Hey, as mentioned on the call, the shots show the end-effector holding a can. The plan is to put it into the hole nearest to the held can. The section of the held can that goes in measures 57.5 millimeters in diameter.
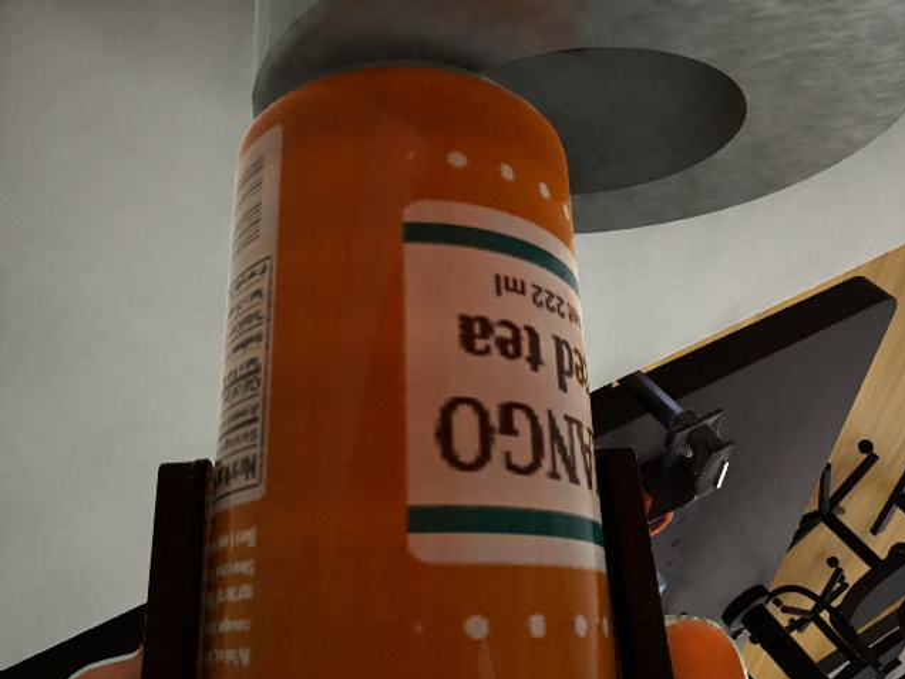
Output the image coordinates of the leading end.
(403, 148)
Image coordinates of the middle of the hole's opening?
(576, 135)
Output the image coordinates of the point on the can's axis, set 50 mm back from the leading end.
(406, 416)
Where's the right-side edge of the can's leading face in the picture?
(539, 139)
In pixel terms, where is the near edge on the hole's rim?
(593, 47)
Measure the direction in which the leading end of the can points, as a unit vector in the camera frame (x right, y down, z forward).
[-0.03, -0.93, 0.36]
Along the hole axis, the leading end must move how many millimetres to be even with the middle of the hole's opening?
4.6 mm
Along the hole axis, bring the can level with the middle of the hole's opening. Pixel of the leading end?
(403, 124)
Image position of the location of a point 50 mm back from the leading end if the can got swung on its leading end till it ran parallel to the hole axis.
(405, 425)
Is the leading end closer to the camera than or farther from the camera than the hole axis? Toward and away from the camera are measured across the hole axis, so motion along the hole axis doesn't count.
Closer
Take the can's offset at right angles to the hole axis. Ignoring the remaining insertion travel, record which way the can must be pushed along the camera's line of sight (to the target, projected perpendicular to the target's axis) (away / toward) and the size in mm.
Away, 7.5 mm
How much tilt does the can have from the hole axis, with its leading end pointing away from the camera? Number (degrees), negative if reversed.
10
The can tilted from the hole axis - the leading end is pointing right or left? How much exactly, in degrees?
Left, 1 degree
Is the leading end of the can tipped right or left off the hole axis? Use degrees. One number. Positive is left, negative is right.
1
